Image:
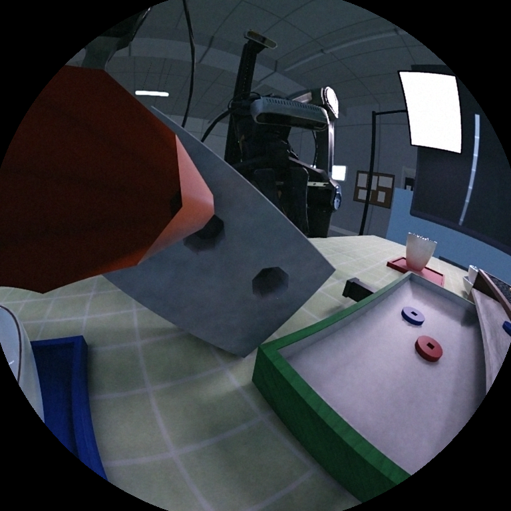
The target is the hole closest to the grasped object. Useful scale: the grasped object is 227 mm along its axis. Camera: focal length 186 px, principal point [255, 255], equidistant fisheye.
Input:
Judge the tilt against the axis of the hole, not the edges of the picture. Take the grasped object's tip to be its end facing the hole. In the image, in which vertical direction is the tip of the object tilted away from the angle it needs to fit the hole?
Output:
Down

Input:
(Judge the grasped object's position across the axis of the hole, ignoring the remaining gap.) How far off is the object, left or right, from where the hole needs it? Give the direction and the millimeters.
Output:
3 mm left

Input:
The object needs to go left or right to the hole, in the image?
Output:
Right

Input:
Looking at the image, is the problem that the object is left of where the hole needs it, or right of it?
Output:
It's left of it.

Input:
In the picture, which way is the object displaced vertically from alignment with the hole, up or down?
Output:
Up

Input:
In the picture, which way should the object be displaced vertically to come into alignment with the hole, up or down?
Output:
Down

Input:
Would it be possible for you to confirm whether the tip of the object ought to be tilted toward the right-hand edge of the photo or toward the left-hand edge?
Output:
It ought to be tilted toward the left-hand edge.

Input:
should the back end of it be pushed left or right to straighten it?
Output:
right

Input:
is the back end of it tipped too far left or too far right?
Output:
left
